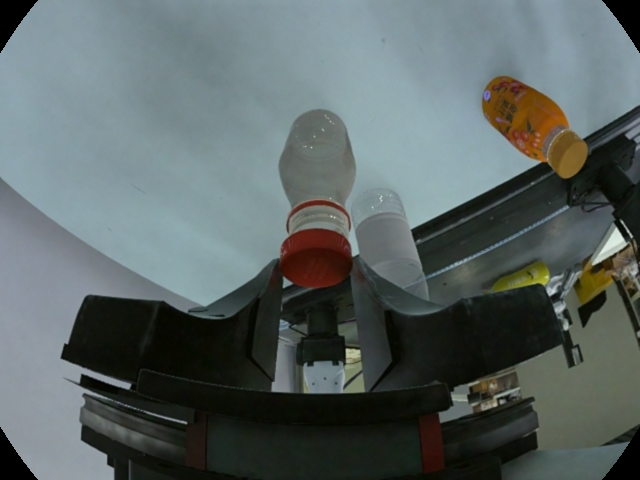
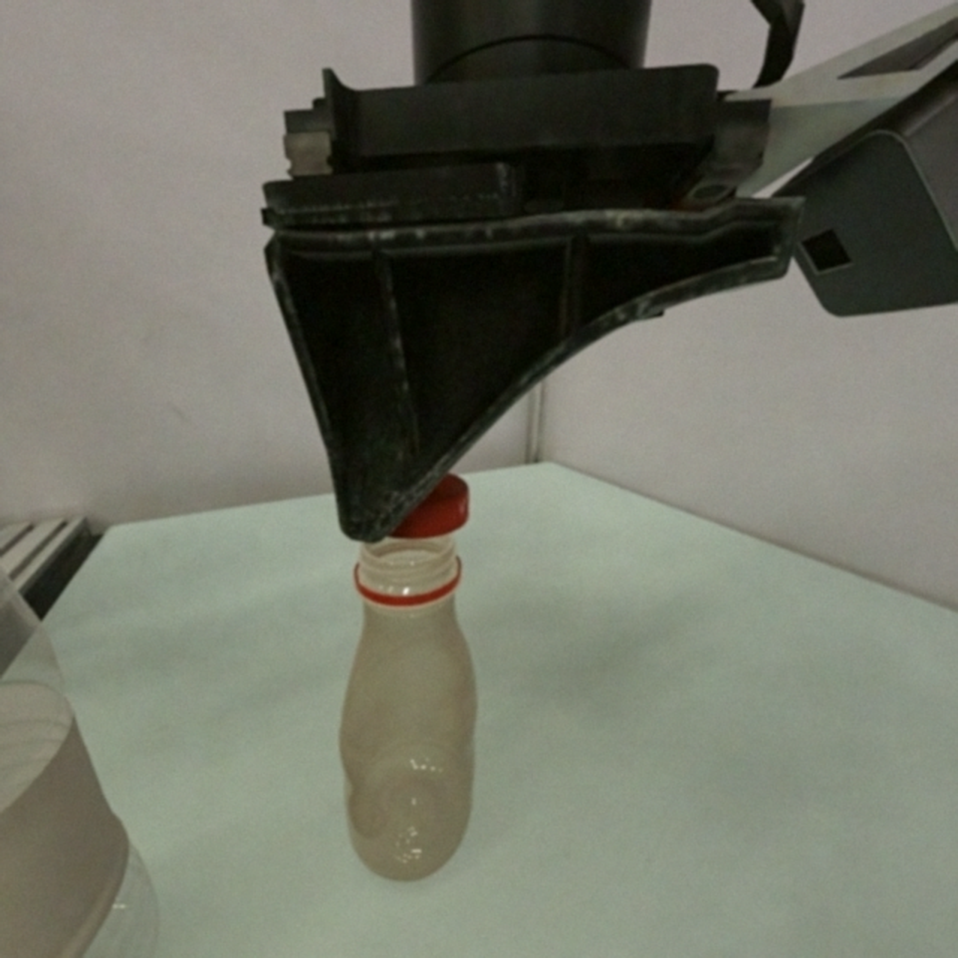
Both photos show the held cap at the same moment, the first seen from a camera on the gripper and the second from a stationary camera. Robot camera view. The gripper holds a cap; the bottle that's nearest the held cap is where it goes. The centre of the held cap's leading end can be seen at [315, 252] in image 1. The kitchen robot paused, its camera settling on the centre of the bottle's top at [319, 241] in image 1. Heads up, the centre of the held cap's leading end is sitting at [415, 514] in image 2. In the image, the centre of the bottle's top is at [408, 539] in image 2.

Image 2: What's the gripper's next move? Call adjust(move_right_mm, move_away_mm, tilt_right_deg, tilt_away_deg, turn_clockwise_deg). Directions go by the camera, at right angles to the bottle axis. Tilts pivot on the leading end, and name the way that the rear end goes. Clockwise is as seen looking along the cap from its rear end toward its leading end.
adjust(-2.7, -1.3, -1, 0, 0)

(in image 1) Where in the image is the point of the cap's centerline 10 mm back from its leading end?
[316, 267]

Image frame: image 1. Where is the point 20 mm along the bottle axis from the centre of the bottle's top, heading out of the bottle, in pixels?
[320, 270]

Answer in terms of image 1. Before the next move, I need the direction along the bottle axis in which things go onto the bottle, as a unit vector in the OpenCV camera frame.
[-0.03, -0.77, 0.64]

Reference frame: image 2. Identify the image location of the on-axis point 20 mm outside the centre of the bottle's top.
[406, 488]

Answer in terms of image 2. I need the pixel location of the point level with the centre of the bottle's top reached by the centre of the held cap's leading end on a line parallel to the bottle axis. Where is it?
[415, 537]

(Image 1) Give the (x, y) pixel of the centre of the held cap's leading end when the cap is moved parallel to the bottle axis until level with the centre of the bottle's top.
[315, 239]
